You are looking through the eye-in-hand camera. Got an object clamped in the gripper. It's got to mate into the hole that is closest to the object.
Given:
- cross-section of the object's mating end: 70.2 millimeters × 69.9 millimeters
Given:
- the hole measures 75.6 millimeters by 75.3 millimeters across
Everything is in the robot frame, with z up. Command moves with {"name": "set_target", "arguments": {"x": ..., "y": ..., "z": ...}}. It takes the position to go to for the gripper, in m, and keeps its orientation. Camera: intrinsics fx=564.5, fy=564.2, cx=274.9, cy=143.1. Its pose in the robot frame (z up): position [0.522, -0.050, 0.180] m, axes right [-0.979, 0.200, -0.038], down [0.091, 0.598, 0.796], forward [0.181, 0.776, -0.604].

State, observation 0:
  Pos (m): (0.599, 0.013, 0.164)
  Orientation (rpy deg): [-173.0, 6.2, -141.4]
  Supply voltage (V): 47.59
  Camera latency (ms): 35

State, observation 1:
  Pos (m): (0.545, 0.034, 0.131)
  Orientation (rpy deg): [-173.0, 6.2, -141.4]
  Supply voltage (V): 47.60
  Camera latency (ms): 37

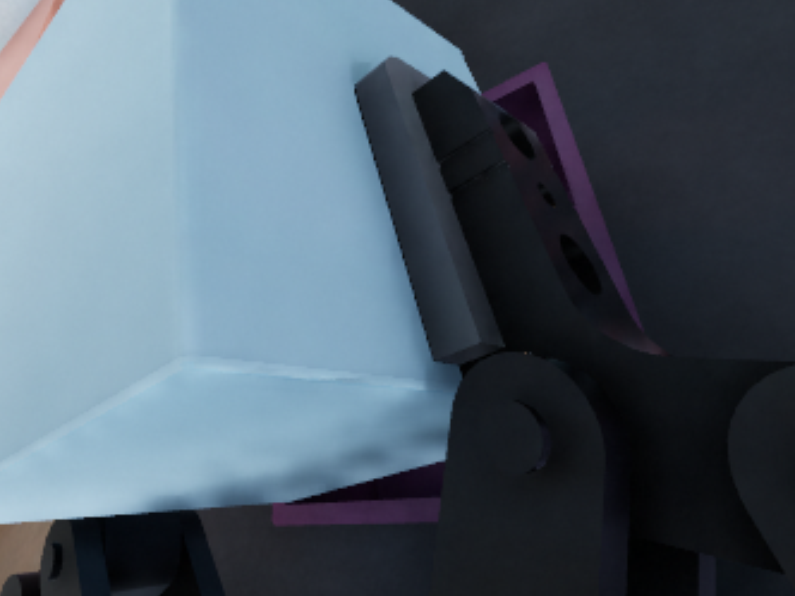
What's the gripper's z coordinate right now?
0.131 m
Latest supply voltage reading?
47.60 V
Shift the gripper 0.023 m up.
{"name": "set_target", "arguments": {"x": 0.545, "y": 0.034, "z": 0.154}}
